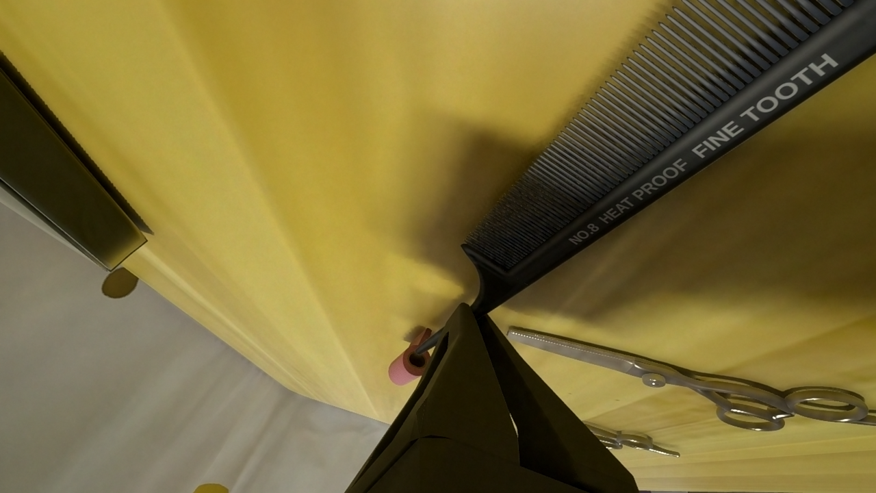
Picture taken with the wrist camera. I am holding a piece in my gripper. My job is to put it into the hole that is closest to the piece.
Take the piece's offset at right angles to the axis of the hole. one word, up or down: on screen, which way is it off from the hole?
up
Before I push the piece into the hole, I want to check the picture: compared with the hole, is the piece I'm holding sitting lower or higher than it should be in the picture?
higher
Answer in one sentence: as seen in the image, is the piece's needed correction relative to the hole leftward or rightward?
Its needed correction is rightward.
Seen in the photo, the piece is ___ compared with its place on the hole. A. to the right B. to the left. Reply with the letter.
B
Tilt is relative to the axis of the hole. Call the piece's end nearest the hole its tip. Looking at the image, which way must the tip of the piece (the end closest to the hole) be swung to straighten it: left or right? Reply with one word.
right
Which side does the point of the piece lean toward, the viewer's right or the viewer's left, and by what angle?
The viewer's left, 4°
